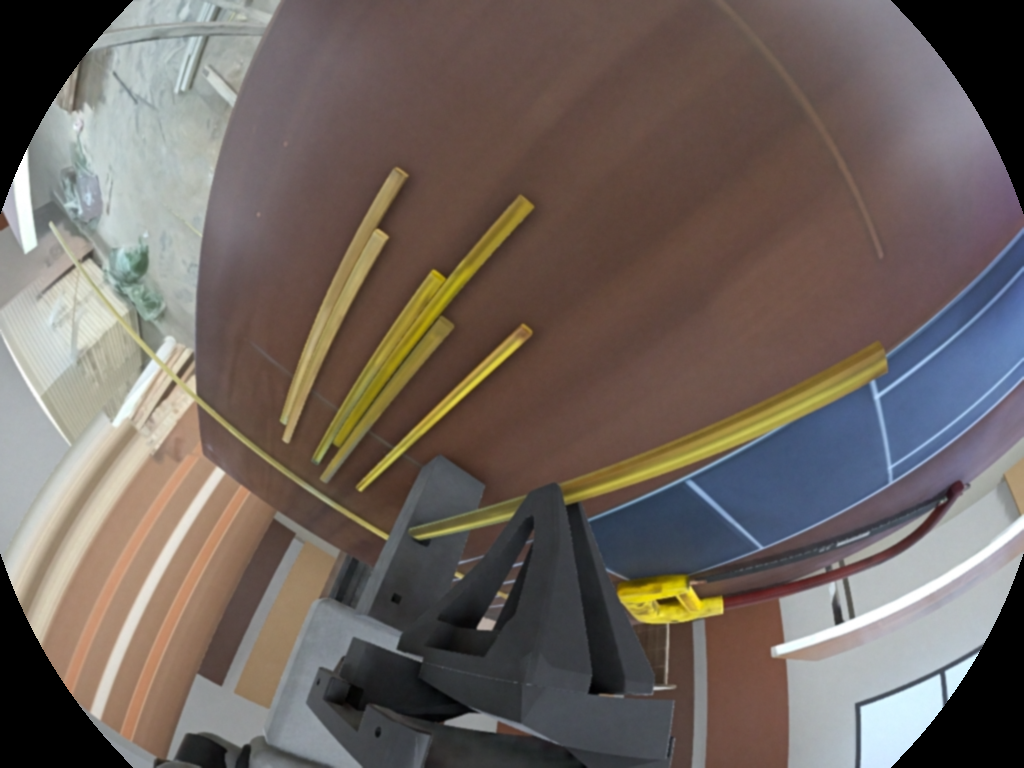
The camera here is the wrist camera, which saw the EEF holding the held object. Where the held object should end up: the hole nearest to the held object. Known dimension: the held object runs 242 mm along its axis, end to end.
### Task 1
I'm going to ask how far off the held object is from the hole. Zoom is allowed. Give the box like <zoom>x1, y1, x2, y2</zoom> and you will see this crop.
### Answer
<zoom>360, 480, 460, 580</zoom>
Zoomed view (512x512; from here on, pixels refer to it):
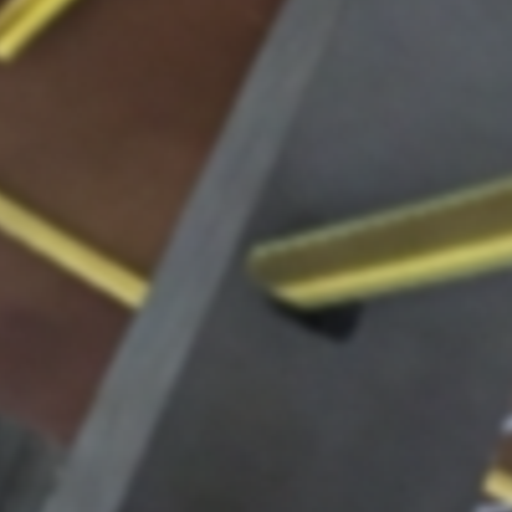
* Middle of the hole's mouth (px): [313, 300]
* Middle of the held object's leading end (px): [282, 277]
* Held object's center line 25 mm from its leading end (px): [381, 255]
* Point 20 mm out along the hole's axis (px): [389, 267]
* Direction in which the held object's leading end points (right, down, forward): [-0.65, 0.42, 0.63]
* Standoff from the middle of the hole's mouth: 0.16 cm
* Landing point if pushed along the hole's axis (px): [276, 279]
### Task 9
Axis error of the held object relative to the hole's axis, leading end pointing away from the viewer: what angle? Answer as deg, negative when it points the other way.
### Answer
+2
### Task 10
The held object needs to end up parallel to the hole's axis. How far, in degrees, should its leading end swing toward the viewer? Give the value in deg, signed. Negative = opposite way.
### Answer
+2
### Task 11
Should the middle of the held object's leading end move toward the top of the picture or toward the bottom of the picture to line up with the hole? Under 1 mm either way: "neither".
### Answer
Down
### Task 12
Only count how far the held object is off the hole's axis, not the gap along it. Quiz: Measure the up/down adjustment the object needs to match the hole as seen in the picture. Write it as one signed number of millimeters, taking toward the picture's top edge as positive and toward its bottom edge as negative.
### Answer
-4.3 mm
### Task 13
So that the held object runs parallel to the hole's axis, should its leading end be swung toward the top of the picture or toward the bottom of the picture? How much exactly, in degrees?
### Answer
6° down
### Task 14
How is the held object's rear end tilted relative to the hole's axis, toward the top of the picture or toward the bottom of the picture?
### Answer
Down
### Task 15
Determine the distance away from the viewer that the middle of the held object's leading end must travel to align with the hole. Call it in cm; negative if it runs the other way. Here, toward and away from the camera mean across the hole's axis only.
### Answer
+0.35
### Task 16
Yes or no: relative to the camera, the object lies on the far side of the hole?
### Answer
No
